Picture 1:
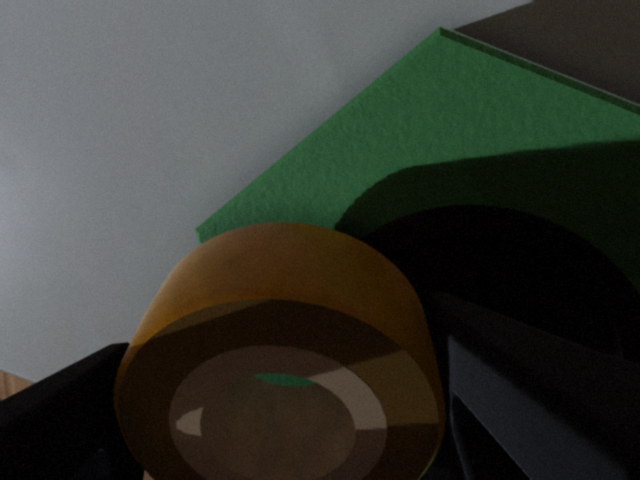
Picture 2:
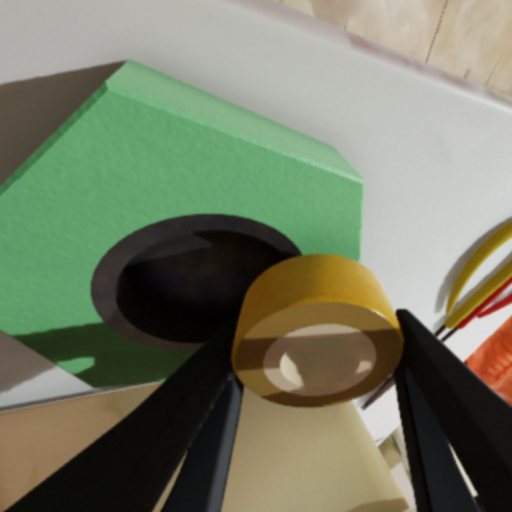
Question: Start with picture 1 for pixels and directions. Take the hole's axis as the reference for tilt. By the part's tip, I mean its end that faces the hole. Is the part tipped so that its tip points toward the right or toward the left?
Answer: Its tip points toward the left.
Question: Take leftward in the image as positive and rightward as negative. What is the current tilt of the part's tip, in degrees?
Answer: 16°
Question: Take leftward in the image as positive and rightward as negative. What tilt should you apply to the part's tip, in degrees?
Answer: -16°
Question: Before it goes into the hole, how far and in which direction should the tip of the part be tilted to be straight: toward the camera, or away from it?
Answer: 4° away from the camera
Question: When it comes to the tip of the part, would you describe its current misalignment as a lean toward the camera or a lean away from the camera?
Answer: Toward
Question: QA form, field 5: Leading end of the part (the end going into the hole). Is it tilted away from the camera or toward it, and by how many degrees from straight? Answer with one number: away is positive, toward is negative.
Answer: -4°
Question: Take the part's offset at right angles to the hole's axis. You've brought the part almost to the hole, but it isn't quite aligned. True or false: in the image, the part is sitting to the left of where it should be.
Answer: True
